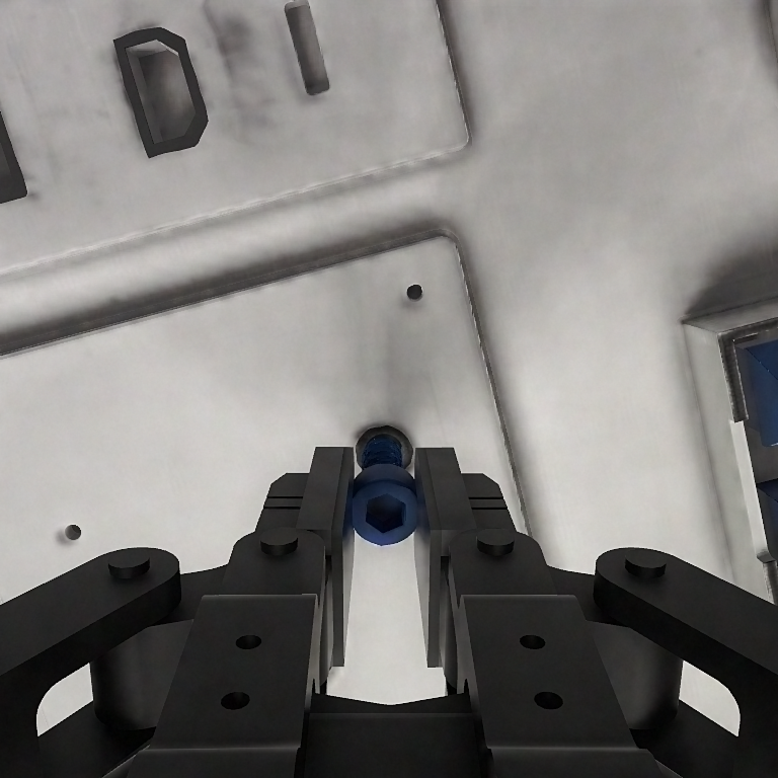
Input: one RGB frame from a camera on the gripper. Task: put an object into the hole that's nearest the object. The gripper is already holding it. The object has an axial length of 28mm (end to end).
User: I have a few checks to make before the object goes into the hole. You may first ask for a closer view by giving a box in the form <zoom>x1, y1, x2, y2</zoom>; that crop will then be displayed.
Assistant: <zoom>310, 390, 440, 520</zoom>
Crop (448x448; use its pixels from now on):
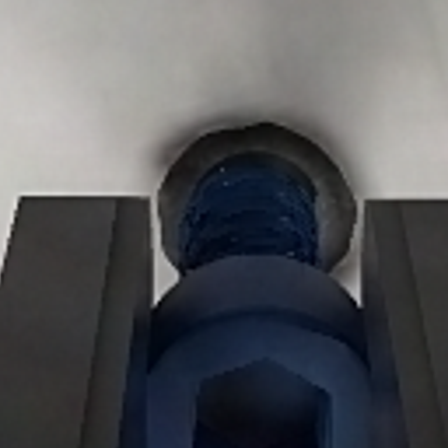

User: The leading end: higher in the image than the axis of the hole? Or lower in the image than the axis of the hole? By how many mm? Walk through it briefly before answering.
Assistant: Leading end at (248, 225), hole at (255, 217)
Gap along the axis ≈ 1.1 mm
Pushed straight in, it lands at (248, 221)
Its miss has a component of 3.9 px down in the image
Scale that way ≈ 16.23 px/mm
Offset = 3.9 / 16.23 = 0.2 mm
Answer: lower, 0.2 mm

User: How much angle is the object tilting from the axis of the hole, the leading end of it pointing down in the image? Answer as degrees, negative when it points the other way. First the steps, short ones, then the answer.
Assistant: Leading end at (248, 225)
20 mm back along its center line: (256, 361)
If it were straight, that would be at (251, 319)
The difference has a component of 42.8 px down in the image
At about 18.18 px/mm, that's 42.8 / 18.18 = 2.4 mm
Its back end leans asin(2.4 / 20) = 7° that way, so its leading end points up in the image
Answer: -7

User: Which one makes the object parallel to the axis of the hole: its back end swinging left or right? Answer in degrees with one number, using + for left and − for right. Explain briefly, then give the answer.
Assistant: Leading end at (248, 225)
20 mm back along its center line: (256, 361)
If it were straight, that would be at (251, 319)
The difference has a component of 5.1 px right
At about 18.84 px/mm, that's 5.1 / 18.84 = 0.3 mm
Its back end leans asin(0.3 / 20) = 1° that way, so its leading end points left
Answer: +1

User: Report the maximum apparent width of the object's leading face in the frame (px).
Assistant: 138 px

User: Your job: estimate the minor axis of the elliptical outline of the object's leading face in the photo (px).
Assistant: 128 px

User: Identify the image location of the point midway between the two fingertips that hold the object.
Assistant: (258, 425)

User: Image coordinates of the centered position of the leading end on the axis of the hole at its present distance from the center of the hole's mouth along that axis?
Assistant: (255, 221)

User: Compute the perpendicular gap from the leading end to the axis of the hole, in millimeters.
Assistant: 0.5 mm
